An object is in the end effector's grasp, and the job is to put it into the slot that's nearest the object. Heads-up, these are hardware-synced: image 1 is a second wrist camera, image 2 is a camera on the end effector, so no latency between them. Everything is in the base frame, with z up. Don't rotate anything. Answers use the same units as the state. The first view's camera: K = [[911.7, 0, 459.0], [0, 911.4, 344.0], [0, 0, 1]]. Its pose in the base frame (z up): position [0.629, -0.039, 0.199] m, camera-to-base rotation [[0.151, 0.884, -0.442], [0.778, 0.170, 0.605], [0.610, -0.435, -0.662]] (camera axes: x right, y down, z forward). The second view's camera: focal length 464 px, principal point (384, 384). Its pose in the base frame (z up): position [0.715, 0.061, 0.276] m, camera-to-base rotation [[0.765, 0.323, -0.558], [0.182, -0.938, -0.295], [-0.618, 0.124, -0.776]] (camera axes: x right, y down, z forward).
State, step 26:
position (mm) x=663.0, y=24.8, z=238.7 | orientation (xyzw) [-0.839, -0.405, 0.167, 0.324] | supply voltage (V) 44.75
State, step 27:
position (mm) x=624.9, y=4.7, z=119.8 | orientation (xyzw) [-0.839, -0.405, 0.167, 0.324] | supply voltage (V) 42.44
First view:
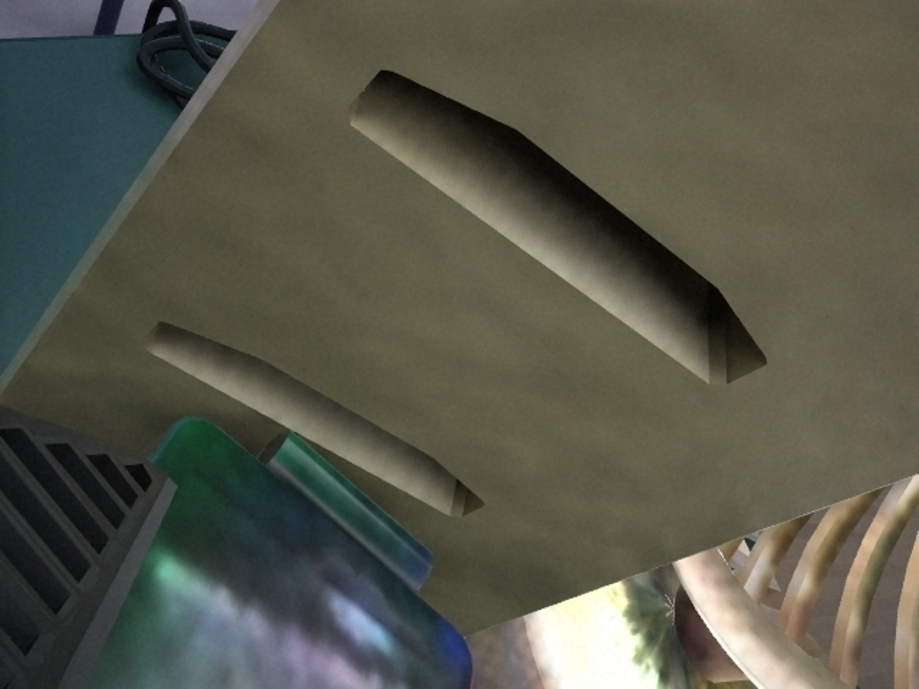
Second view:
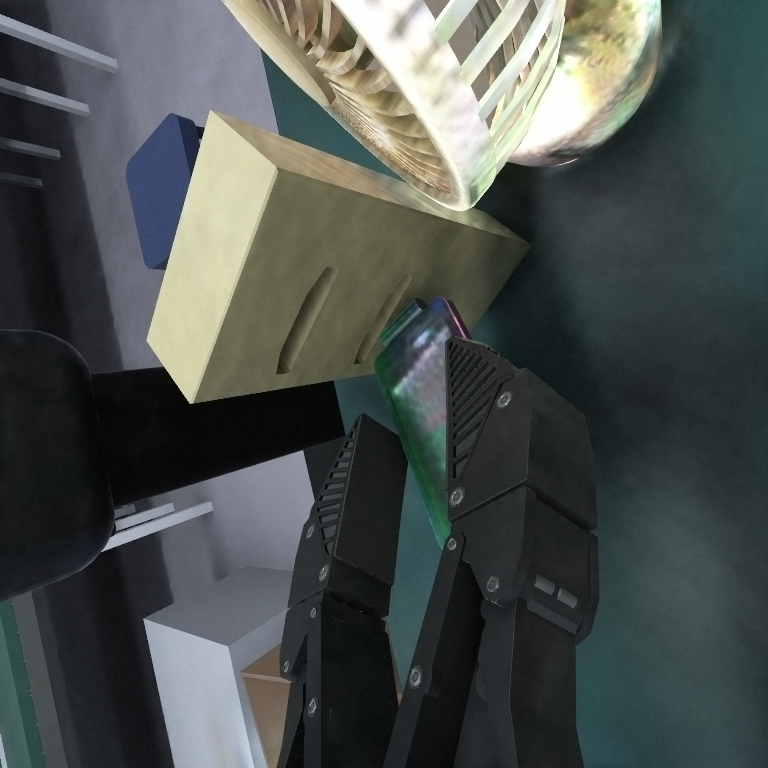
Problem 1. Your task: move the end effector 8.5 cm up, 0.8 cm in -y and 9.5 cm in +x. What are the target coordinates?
x=719.9, y=-3.3, z=204.8
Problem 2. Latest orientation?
[-0.839, -0.405, 0.167, 0.324]
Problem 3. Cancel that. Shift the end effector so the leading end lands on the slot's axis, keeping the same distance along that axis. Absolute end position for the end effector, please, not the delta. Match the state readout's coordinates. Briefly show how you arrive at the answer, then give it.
Now at x=624.9, y=4.7, z=119.8
Move by x=-2.9, y=-6.8, z=4.1
x: 624.9 - 2.9 = 622.0
y: 4.7 - 6.8 = -2.1
z: 119.8 + 4.1 = 123.9
=> x=622.0, y=-2.1, z=123.9
